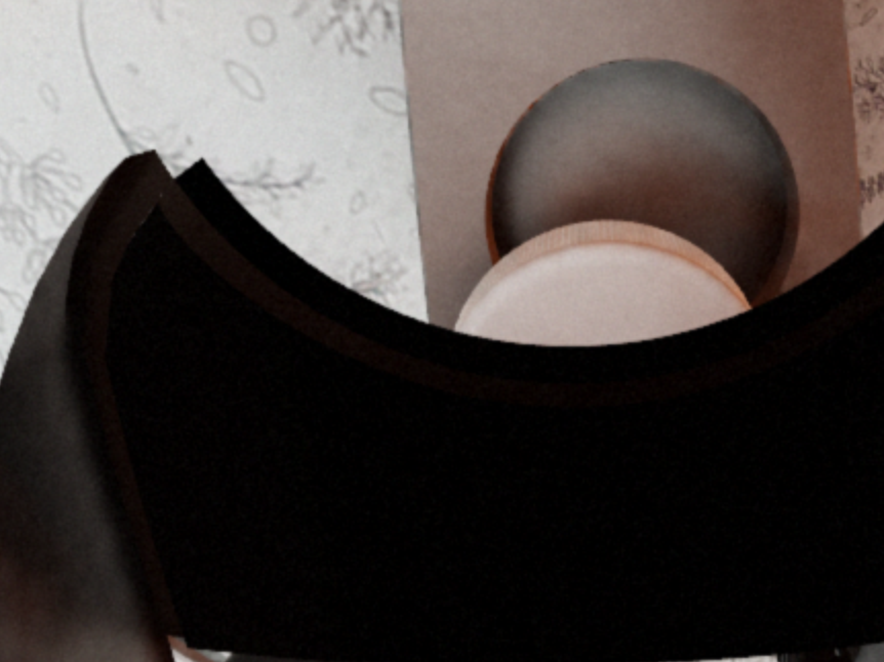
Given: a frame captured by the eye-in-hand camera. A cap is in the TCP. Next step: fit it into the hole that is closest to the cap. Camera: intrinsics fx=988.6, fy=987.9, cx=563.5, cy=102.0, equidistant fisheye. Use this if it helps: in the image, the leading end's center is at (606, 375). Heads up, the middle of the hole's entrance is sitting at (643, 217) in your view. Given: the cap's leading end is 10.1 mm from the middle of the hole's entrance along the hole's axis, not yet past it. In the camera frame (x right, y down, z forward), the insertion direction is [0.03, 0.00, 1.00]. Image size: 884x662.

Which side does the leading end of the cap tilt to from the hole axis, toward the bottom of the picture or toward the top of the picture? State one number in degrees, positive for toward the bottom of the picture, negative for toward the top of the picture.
0

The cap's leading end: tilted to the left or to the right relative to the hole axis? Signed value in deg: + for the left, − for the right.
0

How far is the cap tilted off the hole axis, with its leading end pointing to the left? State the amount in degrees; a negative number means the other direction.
0

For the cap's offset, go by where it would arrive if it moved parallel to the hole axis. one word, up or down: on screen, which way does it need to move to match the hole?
up

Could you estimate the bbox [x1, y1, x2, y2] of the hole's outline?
[485, 58, 799, 369]

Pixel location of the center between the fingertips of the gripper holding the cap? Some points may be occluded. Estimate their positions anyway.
(608, 399)

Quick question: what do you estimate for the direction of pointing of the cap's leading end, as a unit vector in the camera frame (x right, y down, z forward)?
[0.02, -0.01, 1.00]

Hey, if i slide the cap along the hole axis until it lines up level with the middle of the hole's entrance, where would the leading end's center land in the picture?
(605, 355)
